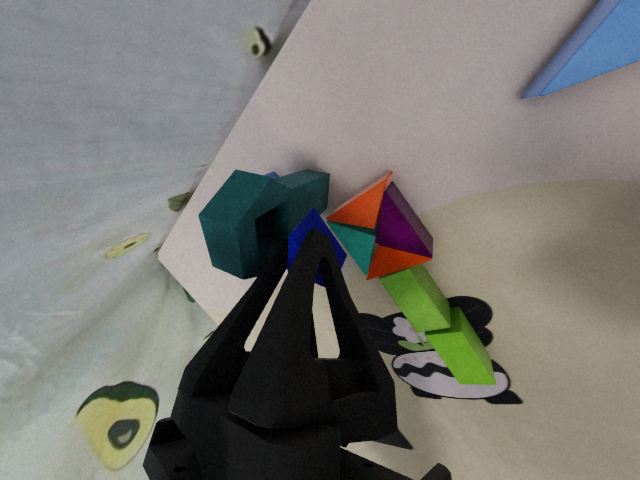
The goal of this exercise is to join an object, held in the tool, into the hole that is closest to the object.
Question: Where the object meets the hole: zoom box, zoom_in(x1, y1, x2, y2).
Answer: zoom_in(240, 150, 370, 280)
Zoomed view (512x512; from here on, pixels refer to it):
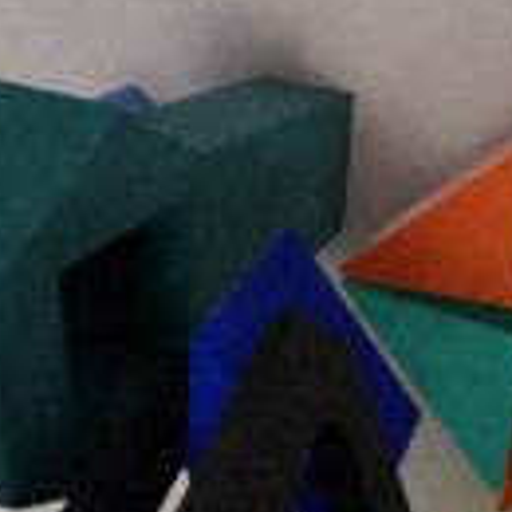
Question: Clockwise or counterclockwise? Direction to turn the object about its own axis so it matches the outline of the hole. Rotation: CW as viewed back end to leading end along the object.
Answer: Clockwise
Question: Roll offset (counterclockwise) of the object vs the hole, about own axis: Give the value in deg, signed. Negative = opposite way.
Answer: 8
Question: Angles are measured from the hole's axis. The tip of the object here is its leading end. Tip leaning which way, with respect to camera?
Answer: Toward the camera.
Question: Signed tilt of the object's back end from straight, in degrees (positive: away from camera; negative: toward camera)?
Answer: +8°
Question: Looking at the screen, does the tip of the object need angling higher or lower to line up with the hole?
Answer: Lower
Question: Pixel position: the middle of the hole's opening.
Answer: [134, 320]
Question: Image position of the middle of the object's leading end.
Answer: [235, 350]
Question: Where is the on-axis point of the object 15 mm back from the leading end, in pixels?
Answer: [331, 388]
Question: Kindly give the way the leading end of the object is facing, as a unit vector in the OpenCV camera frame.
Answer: [-0.91, -0.35, 0.21]
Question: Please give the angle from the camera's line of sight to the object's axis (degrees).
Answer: 73
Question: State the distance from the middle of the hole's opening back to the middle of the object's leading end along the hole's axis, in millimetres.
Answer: 15.9
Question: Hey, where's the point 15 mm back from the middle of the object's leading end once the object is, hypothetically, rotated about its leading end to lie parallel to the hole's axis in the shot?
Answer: [330, 380]
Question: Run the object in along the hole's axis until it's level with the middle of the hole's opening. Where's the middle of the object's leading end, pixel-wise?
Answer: [143, 321]
